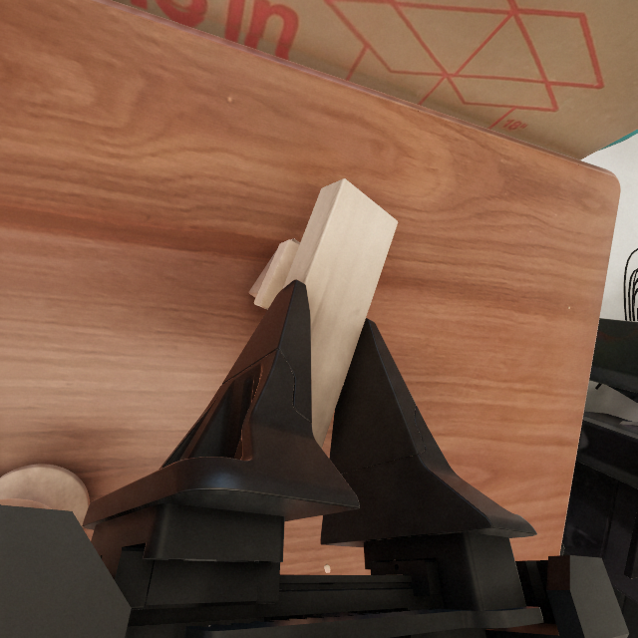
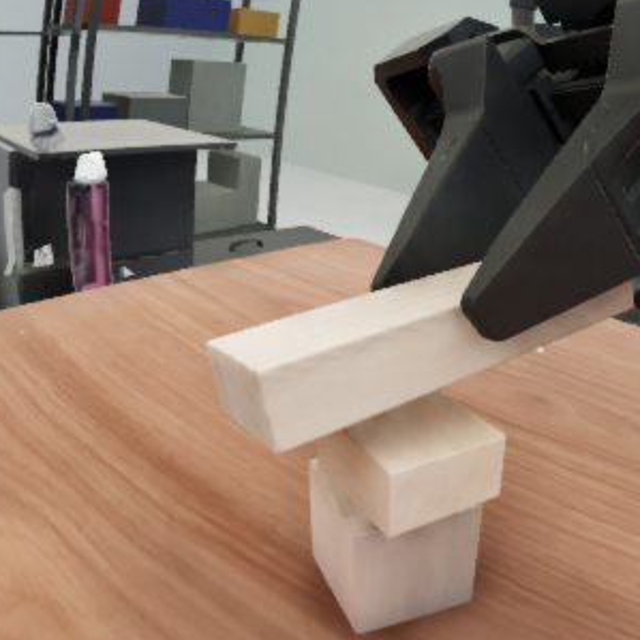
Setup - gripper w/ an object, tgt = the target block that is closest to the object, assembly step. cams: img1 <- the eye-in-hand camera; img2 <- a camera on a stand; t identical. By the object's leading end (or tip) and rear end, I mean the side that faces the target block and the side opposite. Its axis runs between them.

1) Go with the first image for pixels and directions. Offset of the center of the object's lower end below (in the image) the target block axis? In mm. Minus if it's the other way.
9.7
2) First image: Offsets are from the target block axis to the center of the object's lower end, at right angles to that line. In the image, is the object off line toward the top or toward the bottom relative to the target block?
Toward the bottom
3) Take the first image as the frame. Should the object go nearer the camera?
No
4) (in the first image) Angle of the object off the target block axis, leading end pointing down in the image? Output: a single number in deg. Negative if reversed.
4
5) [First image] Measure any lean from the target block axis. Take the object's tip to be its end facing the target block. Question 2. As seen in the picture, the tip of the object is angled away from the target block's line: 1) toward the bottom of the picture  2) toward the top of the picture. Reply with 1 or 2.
1
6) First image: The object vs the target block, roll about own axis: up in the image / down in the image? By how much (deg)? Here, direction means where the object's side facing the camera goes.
0°
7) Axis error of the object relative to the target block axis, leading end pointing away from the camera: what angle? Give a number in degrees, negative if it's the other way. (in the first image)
-15
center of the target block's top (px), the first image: (307, 287)
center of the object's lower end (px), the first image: (310, 313)
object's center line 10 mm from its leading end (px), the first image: (325, 314)
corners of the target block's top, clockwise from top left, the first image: (289, 237), (352, 271), (323, 335), (258, 305)
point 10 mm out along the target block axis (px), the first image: (314, 287)
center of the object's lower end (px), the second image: (446, 357)
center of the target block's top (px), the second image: (409, 419)
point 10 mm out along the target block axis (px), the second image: (412, 375)
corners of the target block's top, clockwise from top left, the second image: (313, 401), (426, 377), (510, 435), (387, 473)
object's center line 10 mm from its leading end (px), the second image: (438, 311)
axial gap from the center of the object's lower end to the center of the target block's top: 11.4 mm
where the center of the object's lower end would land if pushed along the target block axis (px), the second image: (441, 405)
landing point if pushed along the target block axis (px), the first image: (301, 311)
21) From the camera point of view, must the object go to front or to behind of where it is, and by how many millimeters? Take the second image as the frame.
To front, 7.4 mm
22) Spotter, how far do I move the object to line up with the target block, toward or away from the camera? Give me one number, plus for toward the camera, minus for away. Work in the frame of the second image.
+7.4 mm
